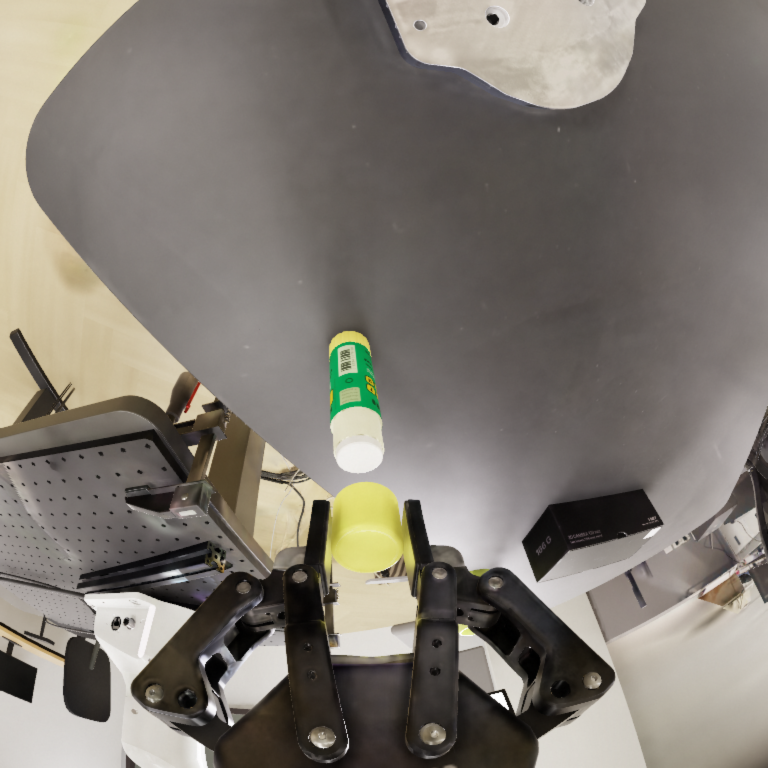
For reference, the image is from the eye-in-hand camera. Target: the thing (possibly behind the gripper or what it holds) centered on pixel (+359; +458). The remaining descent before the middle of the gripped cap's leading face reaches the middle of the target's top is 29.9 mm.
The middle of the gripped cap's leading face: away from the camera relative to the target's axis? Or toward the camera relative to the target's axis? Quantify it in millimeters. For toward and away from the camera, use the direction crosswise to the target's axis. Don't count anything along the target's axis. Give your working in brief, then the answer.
Leading end at (365, 507), target at (359, 458)
Gap along the axis ≈ 29.9 mm
Pushed straight on, it lands at (360, 460)
Its miss has a component of 2.0 px away from the camera
Scale that way ≈ 1.25 px/mm
Offset = 2.0 / 1.25 = 1.6 mm
Final answer: Away, 1.6 mm
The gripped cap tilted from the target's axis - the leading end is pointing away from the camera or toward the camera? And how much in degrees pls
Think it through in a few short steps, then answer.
Leading end at (365, 507)
20 mm back along its center line: (366, 536)
If it were straight, that would be at (369, 543)
The difference has a component of 6.1 px toward the camera
At about 1.08 px/mm, that's 6.1 / 1.08 = 5.6 mm
Its rear end leans asin(5.6 / 20) = 16° that way, so its leading end points away from the camera
Final answer: Away, 16 deg
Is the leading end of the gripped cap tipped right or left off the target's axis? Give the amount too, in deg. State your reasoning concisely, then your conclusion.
Leading end at (365, 507)
20 mm back along its center line: (366, 536)
If it were straight, that would be at (369, 543)
The difference has a component of 2.1 px left
At about 2.29 px/mm, that's 2.1 / 2.29 = 0.9 mm
Its rear end leans asin(0.9 / 20) = 3° that way, so its leading end points right
Final answer: Right, 3 deg
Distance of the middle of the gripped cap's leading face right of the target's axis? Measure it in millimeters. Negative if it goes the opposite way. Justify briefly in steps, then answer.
Leading end at (365, 507), target at (359, 458)
Gap along the axis ≈ 29.9 mm
Pushed straight on, it lands at (360, 460)
Its miss has a component of 0.7 px right
Scale that way ≈ 1.91 px/mm
Offset = 0.7 / 1.91 = 0.4 mm
Final answer: 0.4
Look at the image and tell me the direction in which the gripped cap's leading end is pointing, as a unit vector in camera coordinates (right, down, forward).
[-0.06, -0.36, 0.93]
